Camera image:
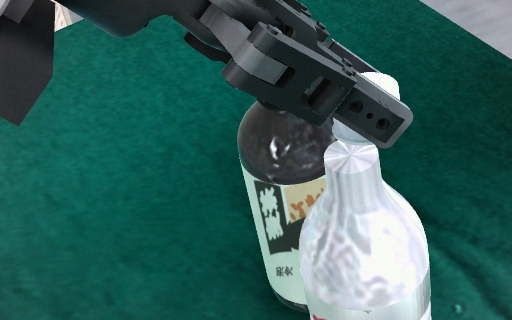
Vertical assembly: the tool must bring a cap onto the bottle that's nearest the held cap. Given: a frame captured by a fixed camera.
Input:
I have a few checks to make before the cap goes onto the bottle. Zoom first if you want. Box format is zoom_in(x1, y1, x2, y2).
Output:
zoom_in(270, 70, 450, 250)
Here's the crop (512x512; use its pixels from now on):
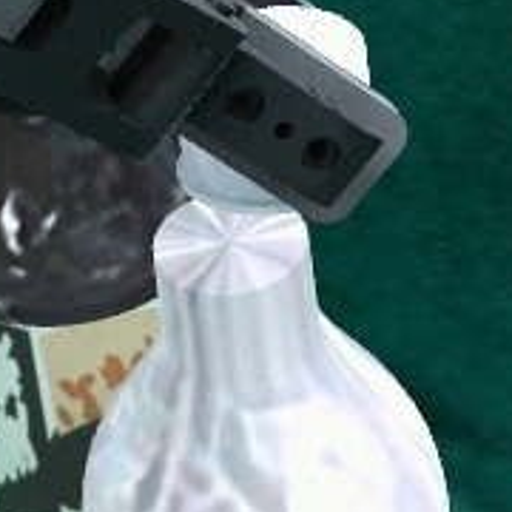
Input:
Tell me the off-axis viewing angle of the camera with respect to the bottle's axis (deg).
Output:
48 deg
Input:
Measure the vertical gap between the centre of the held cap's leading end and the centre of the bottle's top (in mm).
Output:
8.4 mm
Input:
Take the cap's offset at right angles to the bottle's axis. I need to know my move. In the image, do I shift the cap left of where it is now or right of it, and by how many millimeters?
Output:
Left of it, 9.6 mm
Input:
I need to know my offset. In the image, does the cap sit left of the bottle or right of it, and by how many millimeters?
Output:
Right of it, 9.6 mm
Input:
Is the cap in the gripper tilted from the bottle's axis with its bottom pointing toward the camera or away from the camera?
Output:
toward
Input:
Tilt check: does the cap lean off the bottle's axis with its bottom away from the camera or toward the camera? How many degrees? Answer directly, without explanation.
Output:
toward, 12 deg
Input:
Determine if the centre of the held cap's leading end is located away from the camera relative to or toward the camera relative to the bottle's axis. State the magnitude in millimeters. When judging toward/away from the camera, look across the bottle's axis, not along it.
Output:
away, 8.9 mm
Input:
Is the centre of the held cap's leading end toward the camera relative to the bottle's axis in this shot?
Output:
no
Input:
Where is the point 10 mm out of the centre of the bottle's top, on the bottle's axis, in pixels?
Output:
[225, 196]
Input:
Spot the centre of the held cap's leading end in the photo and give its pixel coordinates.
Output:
[280, 163]
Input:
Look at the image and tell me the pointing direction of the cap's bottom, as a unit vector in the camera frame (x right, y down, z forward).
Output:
[0.16, 0.86, 0.49]
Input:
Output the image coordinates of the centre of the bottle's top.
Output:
[230, 241]
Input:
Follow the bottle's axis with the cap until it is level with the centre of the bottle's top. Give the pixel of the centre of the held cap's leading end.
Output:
[283, 201]
